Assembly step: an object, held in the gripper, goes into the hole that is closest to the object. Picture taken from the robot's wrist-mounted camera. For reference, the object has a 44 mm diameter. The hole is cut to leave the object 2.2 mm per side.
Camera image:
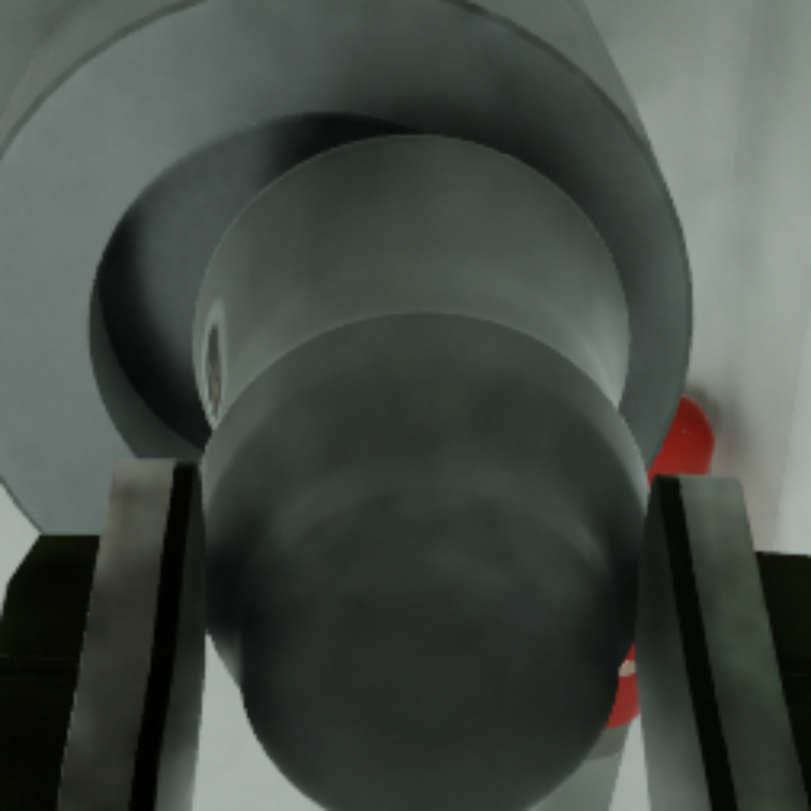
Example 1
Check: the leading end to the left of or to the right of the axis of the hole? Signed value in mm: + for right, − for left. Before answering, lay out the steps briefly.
Leading end at [410, 339], hole at [324, 334]
Gap along the axis ≈ 3.6 mm
Pushed straight in, it lands at [409, 324]
Its miss has a component of 85.6 px right
Scale that way ≈ 9.71 px/mm
Offset = 85.6 / 9.71 = 8.8 mm
Final answer: 8.8

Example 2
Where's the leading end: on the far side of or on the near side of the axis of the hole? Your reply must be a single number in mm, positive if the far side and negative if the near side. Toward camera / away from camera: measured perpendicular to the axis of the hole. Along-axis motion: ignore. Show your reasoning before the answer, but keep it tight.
Leading end at [410, 339], hole at [324, 334]
Gap along the axis ≈ 3.6 mm
Pushed straight in, it lands at [409, 324]
Its miss has a component of 4.6 px to the near side
Scale that way ≈ 8.83 px/mm
Offset = 4.6 / 8.83 = 0.5 mm
Final answer: -0.5

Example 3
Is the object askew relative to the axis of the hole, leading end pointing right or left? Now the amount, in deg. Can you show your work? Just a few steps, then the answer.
Leading end at [410, 339]
50 mm back along its center line: [423, 563]
If it were straight, that would be at [435, 598]
The difference has a component of 10.6 px left
At about 12.28 px/mm, that's 10.6 / 12.28 = 0.9 mm
Its rear end leans asin(0.9 / 50) = 1° that way, so its leading end points right
Final answer: Right, 1 degree
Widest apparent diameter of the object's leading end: 433 px
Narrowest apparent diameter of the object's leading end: 402 px
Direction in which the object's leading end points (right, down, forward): [-0.01, -0.29, 0.96]
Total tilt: 4 degrees
